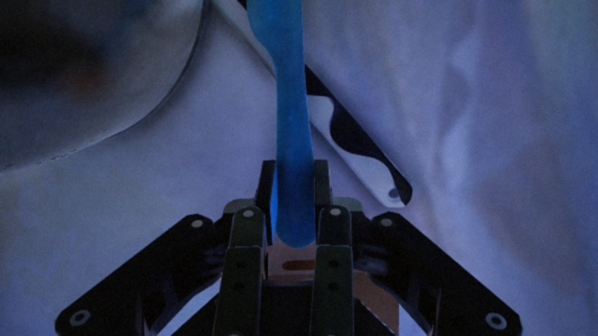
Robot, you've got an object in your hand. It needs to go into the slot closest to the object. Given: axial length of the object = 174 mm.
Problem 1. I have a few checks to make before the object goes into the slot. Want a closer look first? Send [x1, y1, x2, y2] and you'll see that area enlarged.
[170, 100, 400, 330]
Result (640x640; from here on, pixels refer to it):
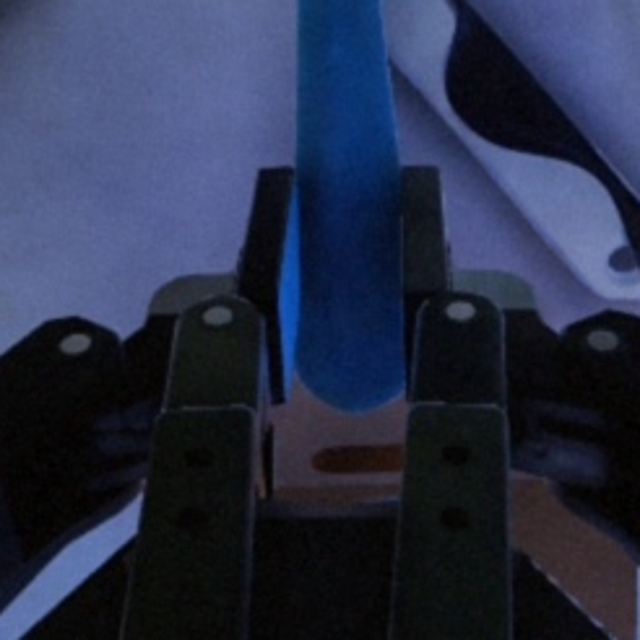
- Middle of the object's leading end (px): x=357, y=412
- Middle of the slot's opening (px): x=377, y=458
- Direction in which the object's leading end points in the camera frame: [0.04, 0.97, 0.24]
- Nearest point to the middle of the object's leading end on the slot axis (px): x=374, y=412
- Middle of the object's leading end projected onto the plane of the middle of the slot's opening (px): x=360, y=457
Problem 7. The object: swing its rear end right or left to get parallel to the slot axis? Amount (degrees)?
1.2° left
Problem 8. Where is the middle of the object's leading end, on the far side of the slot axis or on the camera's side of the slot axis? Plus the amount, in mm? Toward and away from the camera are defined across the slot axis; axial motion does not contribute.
1 mm to the far side
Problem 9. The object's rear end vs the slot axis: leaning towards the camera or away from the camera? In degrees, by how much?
2.2° away
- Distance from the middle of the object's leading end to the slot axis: 3 mm
